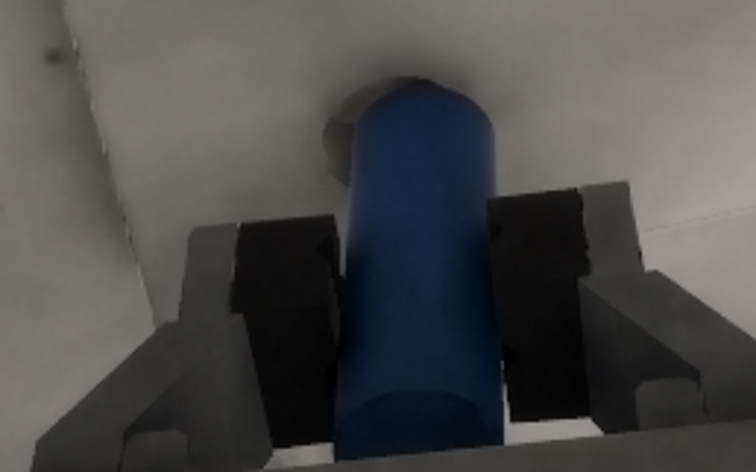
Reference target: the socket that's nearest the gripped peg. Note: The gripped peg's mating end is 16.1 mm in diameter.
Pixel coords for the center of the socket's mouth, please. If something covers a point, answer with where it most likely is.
(394, 137)
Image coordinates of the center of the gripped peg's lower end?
(424, 141)
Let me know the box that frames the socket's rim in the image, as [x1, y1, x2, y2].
[322, 78, 466, 193]
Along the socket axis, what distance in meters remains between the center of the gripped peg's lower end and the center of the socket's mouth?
0.003 m
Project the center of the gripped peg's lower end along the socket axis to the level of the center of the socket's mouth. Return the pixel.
(418, 123)
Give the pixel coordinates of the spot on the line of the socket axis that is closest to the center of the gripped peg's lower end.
(400, 156)
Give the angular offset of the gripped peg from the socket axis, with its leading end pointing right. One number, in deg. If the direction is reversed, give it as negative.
11
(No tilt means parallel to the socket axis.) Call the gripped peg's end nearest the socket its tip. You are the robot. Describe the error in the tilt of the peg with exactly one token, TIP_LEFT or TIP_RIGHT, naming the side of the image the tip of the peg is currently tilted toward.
TIP_RIGHT
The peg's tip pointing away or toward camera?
away
